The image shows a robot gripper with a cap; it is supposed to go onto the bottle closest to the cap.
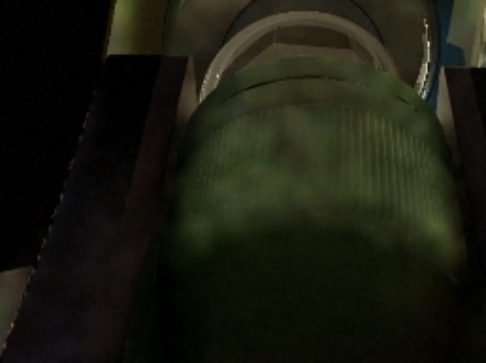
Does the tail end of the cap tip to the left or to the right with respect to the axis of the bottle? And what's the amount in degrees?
1 degree left

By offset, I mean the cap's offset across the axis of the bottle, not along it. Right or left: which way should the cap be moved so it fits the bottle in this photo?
left

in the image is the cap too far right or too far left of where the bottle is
too far right

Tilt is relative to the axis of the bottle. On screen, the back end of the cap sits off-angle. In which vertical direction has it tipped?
Down
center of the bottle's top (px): [305, 139]
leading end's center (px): [314, 169]
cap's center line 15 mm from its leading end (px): [313, 289]
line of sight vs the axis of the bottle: 14 degrees
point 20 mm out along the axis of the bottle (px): [306, 199]
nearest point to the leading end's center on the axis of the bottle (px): [305, 165]
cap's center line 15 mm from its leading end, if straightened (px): [318, 223]
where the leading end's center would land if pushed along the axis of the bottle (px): [313, 142]
